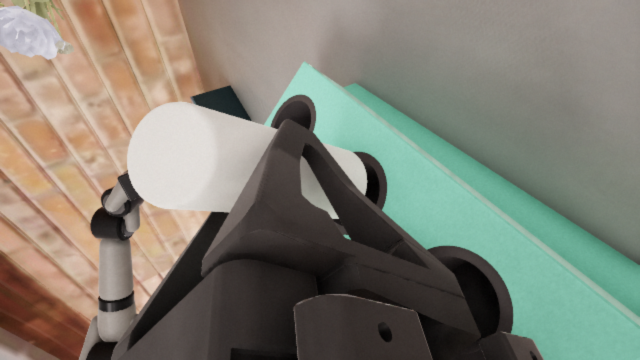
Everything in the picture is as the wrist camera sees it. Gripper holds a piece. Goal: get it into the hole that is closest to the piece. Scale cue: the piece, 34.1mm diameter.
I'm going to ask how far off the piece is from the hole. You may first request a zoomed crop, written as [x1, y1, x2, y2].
[130, 0, 490, 360]
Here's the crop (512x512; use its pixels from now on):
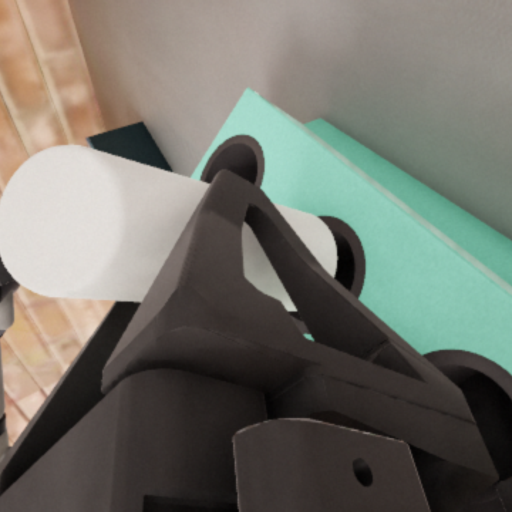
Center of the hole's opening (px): (312, 273)
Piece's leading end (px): (298, 261)
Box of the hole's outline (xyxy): [275, 226, 354, 322]
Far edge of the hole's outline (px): (279, 262)
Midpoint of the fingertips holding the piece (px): (203, 220)
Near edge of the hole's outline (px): (351, 286)
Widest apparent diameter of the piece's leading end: 98 px
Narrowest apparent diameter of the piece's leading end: 75 px
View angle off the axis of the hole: 39°
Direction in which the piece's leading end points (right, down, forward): [0.68, 0.12, 0.72]
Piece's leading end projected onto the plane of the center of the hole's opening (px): (313, 267)
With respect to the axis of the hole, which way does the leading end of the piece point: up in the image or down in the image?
Up
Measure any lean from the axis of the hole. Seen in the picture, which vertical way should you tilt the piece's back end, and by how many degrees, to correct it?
Up, 6°
